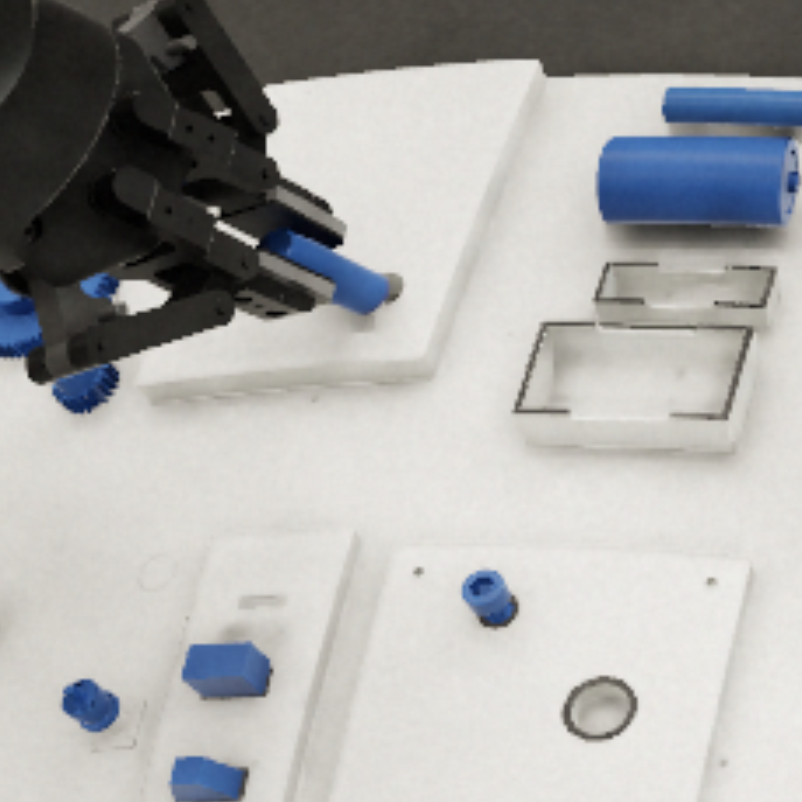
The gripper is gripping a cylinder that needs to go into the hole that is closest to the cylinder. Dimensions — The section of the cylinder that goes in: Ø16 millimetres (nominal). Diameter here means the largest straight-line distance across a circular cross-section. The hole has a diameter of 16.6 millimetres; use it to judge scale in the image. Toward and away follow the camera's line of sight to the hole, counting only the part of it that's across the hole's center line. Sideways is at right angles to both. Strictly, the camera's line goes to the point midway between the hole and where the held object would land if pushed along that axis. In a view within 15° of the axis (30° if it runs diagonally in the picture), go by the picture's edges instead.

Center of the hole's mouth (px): (379, 290)
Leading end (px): (370, 294)
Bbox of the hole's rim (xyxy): [354, 272, 404, 309]
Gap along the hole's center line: 6 mm
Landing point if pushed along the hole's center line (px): (375, 304)

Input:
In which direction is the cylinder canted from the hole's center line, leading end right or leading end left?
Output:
Right

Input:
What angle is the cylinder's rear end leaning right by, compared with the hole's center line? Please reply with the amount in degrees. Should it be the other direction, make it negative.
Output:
-21

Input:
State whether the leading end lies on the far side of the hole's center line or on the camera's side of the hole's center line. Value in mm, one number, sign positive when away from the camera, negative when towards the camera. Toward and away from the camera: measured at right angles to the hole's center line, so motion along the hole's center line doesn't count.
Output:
-5

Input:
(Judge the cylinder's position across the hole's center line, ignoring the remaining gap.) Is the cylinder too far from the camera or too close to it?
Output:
Too close to the camera, by 5 mm.

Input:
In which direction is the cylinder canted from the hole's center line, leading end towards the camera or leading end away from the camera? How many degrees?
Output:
3° away
